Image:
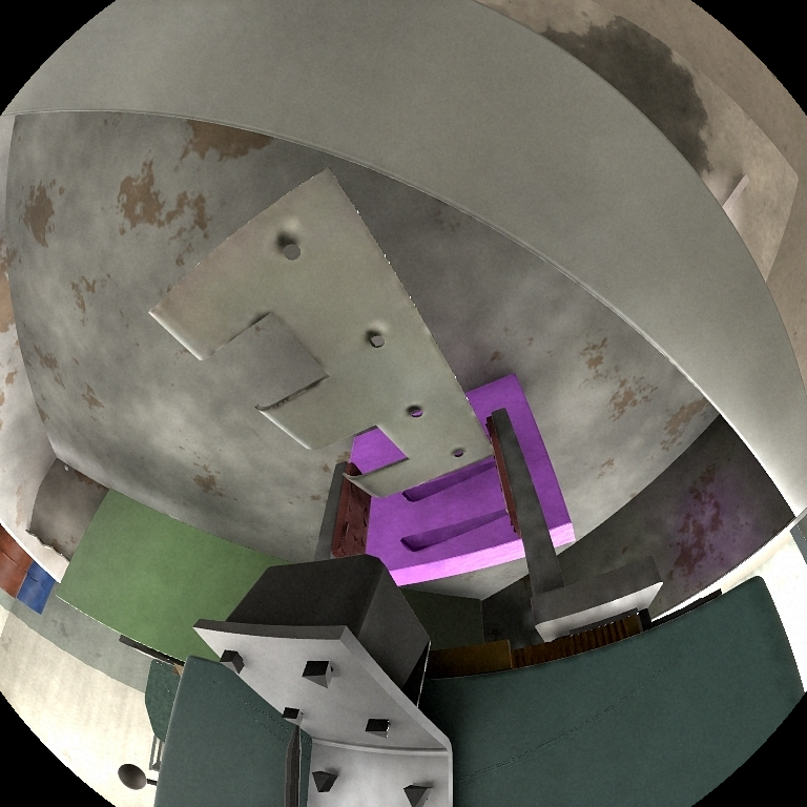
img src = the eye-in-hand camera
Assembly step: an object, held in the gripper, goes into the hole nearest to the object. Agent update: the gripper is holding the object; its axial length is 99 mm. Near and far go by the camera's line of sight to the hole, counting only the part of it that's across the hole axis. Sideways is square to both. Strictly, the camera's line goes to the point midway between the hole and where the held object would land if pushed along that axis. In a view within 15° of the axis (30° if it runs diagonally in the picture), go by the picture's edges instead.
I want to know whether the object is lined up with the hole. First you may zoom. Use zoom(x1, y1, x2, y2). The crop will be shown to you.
zoom(170, 160, 660, 650)
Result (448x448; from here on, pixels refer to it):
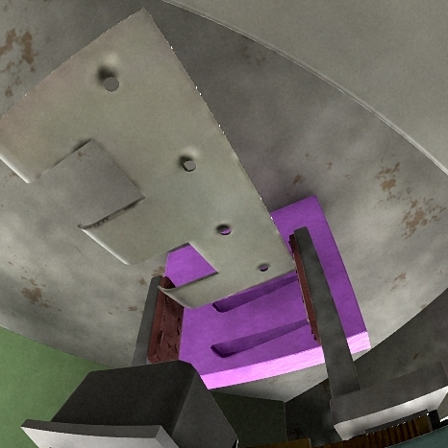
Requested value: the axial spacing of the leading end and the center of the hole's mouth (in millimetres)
31.3 mm
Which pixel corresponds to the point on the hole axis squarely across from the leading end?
(234, 303)
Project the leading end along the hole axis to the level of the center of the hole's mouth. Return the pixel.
(265, 328)
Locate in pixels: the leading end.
(236, 291)
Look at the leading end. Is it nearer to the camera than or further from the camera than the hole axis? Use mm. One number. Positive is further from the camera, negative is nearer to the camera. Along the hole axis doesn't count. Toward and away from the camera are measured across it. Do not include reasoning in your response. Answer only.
4.6
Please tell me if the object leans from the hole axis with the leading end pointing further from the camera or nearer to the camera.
Further
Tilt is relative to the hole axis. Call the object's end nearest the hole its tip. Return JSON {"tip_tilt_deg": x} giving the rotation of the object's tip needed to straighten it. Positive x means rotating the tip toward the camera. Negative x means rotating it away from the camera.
{"tip_tilt_deg": 12}
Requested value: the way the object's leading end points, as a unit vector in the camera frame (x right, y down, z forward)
[0.45, 0.56, 0.70]
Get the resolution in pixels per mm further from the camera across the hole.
1.8
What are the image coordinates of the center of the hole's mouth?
(264, 339)
